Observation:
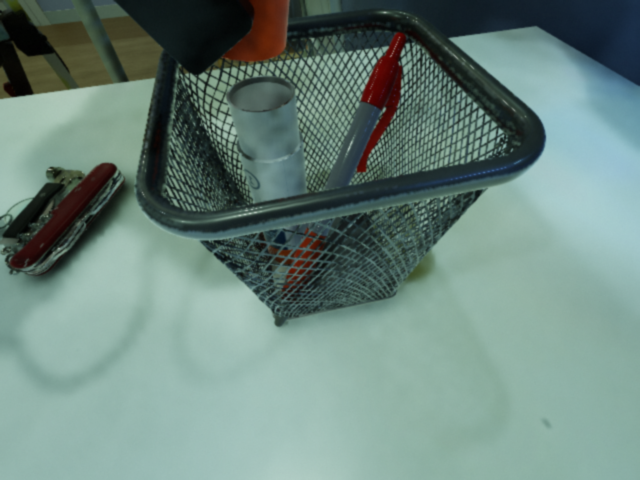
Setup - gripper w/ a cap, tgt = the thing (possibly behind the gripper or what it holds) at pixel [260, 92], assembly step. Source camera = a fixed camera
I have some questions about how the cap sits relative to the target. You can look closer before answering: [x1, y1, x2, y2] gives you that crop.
[150, 10, 310, 170]
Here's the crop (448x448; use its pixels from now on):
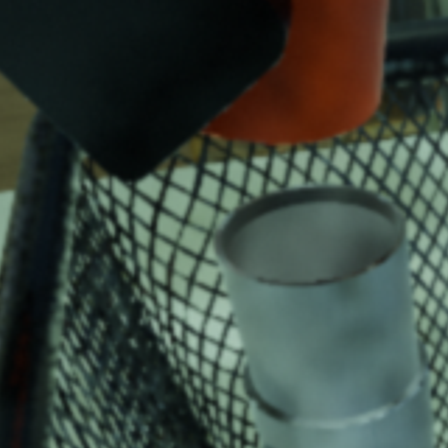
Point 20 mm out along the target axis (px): x=272, y=35
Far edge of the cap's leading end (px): x=238, y=8
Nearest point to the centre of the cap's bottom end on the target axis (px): x=277, y=59
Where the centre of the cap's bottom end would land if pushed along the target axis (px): x=286, y=243
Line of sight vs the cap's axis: 66 degrees
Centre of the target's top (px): x=310, y=230
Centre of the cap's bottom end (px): x=247, y=71

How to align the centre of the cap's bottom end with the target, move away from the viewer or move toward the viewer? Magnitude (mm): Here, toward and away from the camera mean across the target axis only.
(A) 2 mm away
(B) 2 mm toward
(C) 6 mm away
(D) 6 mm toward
A

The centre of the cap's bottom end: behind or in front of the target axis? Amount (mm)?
In front, 2 mm
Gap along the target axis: 18 mm

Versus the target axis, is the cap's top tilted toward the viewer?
Yes

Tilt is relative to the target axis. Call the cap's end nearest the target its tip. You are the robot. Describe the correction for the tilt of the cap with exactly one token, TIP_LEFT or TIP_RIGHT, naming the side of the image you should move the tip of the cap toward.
TIP_RIGHT
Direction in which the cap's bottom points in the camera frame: [-0.20, 0.51, 0.84]
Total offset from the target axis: 4 mm
